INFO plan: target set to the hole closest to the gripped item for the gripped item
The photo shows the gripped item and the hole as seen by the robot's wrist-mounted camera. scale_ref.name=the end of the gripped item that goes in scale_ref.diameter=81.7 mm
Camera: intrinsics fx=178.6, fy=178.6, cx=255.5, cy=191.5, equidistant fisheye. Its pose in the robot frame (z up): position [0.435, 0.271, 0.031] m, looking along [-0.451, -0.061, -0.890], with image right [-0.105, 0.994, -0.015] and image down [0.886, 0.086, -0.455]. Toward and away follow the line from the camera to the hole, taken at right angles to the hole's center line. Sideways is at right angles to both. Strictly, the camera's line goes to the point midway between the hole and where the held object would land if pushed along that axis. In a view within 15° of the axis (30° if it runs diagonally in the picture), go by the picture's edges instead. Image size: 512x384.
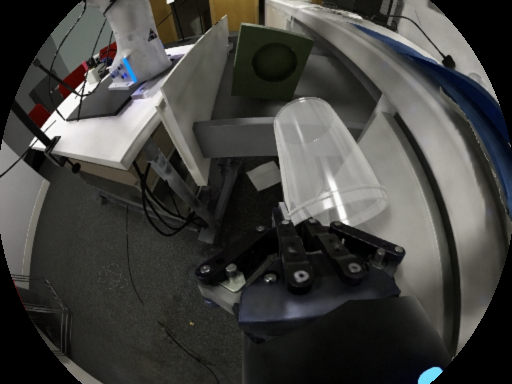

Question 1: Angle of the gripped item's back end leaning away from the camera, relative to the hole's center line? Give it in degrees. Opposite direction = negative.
0
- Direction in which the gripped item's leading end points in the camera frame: [-0.11, -0.88, 0.46]
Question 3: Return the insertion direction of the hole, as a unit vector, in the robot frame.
[-0.98, -0.21, 0.00]
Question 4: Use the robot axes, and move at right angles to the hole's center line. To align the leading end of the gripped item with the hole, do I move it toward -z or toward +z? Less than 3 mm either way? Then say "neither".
+z
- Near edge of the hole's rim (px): [264, 45]
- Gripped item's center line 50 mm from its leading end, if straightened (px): [316, 152]
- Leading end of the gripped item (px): [304, 122]
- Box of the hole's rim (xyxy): [251, 42, 297, 82]
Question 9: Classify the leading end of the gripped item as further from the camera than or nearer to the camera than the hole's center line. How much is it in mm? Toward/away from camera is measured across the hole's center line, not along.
Further, 17 mm
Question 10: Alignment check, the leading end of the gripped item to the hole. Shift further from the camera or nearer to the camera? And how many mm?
Nearer, 17 mm
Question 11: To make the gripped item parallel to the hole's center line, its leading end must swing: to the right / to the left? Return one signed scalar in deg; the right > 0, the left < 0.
0
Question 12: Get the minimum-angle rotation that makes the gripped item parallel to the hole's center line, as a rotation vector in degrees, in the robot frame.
[0, 0, 0]
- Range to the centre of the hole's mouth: 35.6 cm
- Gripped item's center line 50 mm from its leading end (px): [316, 152]
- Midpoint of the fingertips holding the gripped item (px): [287, 211]
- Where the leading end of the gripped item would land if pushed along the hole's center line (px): [279, 70]
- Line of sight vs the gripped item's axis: 45°
